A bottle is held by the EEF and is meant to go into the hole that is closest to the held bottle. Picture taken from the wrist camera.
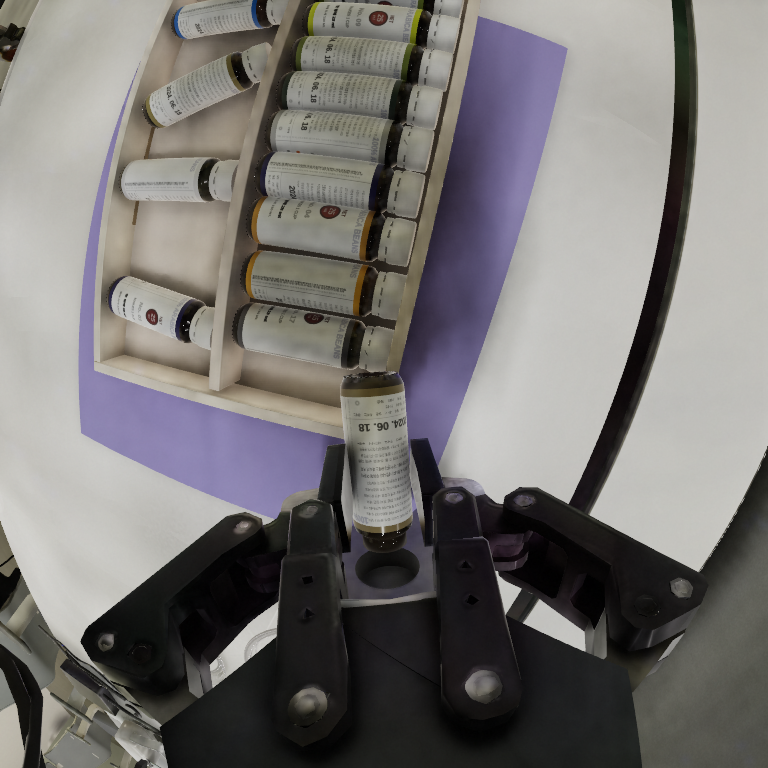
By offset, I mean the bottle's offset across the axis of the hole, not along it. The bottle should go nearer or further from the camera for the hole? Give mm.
Nearer, 1.8 mm.

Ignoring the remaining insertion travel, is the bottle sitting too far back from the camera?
Yes.

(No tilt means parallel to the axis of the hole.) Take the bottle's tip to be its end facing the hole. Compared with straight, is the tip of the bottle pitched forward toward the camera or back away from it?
The tip is pitched forward toward the camera.

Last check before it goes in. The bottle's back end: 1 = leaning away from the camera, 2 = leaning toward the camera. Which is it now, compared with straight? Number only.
1

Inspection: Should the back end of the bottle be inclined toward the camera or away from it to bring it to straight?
The back end should be inclined 10° toward the camera.
